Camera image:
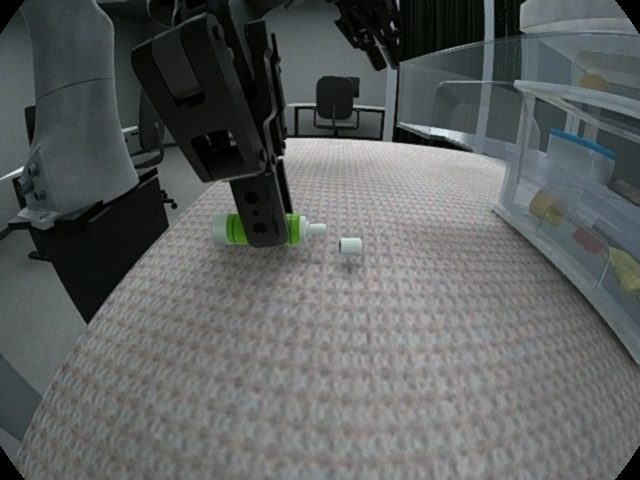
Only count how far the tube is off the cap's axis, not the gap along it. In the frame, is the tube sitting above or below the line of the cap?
Above
